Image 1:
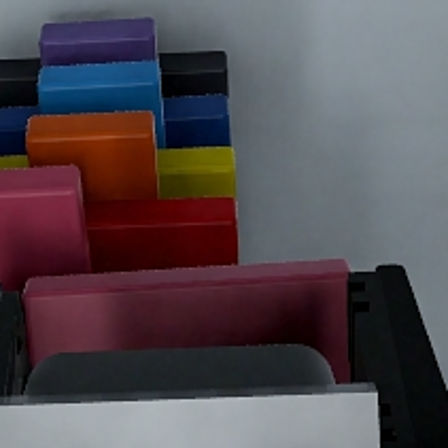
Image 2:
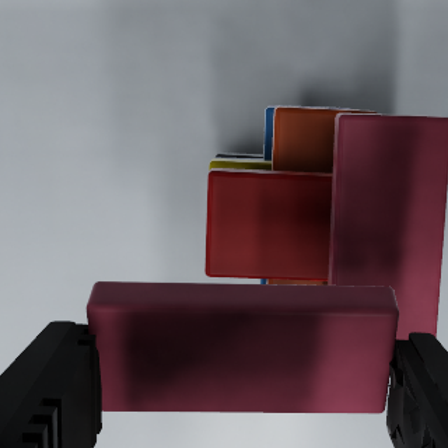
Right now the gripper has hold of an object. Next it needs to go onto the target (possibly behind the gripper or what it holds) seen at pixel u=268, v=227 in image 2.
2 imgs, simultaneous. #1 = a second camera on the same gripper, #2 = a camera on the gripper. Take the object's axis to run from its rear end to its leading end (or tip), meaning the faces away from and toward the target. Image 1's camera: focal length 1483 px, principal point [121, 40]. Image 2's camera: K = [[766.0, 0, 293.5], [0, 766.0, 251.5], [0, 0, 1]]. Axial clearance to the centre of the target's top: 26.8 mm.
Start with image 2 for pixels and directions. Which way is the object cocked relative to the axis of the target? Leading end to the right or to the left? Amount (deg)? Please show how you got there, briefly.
Leading end at [244, 335]
10 mm back along its center line: [243, 379]
If it were straight, that would be at [244, 358]
The difference has a component of 1.9 px to the left
At about 7.26 px/mm, that's 1.9 / 7.26 = 0.3 mm
Its rear end leans asin(0.3 / 10) = 2° that way, so its leading end points to the right
So: 2° right
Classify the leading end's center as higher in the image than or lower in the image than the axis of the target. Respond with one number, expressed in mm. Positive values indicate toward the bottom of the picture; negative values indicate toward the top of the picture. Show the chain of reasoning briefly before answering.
Leading end at [244, 335], target at [268, 227]
Gap along the axis ≈ 26.8 mm
Pushed straight on, it lands at [243, 288]
Its miss has a component of 60.1 px toward the bottom of the picture
Scale that way ≈ 5.33 px/mm
Offset = 60.1 / 5.33 = 11.3 mm
So: 11.3
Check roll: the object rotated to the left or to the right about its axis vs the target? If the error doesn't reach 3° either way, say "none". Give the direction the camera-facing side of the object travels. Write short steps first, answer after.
Across its leading end, its midline runs from [99, 333] to [386, 337]
Matched to the target, that would run from [98, 330] to [385, 340]
So it's rolled about 2° to the left
So: none
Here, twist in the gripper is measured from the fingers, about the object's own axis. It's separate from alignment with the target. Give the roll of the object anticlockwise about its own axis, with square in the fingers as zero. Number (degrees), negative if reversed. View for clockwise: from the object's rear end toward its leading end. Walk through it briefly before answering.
Across its leading end, its midline runs from [99, 333] to [386, 337]
Square in the fingers, that would run from [99, 330] to [386, 339]
So it's rolled about 1° anticlockwise
So: 1
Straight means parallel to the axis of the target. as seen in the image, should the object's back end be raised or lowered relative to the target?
it should be raised.
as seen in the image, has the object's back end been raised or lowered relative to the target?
it's been lowered.
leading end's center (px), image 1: [191, 335]
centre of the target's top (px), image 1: [165, 273]
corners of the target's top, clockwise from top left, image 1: [86, 224], [239, 219], [242, 321], [95, 325]
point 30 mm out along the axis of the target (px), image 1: [165, 415]
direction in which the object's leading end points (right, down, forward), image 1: [0.04, -0.19, 0.98]
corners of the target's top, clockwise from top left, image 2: [206, 169], [335, 176], [328, 283], [202, 278]
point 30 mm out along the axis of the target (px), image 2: [276, 266]
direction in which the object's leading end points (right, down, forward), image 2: [-0.04, -0.53, 0.85]
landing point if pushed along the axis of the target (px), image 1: [188, 213]
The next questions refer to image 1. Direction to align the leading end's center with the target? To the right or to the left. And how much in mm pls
3.6 mm left
